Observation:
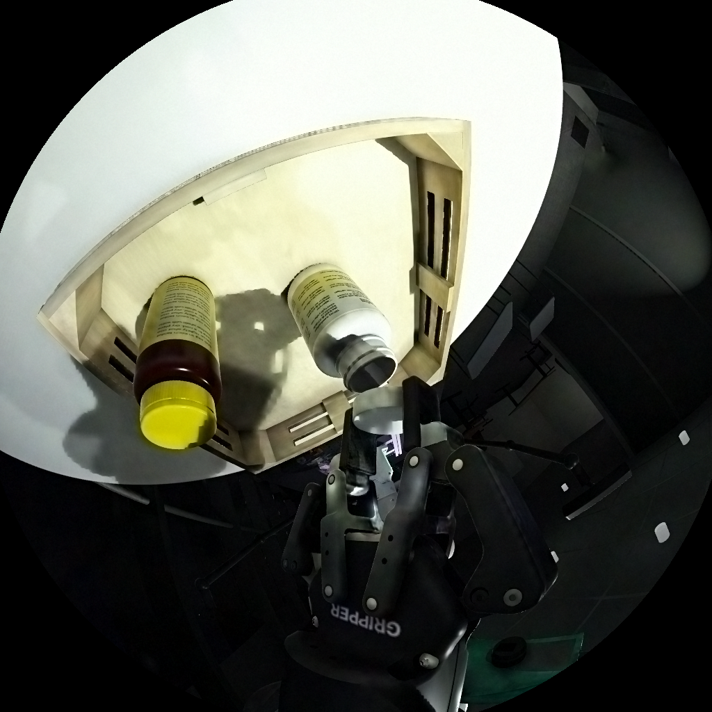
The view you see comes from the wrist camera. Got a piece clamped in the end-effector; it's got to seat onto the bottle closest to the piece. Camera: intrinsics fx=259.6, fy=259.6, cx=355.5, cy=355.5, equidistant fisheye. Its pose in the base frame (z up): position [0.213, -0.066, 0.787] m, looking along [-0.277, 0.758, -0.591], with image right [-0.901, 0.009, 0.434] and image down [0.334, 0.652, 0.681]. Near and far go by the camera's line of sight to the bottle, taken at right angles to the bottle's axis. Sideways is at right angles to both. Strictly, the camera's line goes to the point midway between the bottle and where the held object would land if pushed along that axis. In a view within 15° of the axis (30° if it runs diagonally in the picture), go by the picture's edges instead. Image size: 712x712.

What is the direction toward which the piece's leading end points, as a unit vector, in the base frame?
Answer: [-0.46, -0.07, -0.88]

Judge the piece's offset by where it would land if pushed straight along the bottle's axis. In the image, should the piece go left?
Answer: No

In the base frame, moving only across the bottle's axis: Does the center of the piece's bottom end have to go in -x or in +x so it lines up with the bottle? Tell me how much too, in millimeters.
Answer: -x, 3 mm

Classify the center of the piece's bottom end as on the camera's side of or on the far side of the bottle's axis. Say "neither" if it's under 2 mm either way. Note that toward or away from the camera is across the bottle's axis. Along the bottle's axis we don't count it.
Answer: Camera's side

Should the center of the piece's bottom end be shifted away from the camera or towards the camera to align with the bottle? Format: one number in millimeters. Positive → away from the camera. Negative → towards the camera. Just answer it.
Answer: 5

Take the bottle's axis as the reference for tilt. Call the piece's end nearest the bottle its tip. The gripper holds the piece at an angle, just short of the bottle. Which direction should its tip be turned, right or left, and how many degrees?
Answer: Left, 27 degrees

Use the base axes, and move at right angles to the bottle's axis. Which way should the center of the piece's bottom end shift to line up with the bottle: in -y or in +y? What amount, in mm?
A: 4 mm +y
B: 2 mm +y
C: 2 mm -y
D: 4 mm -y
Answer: A

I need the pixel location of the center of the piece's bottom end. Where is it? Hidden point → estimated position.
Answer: (389, 404)

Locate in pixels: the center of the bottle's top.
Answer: (373, 375)

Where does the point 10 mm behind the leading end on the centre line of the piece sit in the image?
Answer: (390, 420)

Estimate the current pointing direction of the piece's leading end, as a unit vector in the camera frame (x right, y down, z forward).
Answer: [0.03, -0.80, 0.60]

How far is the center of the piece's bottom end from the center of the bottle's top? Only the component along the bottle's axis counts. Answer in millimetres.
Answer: 24 mm

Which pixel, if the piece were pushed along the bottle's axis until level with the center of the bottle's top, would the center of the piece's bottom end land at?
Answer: (369, 373)
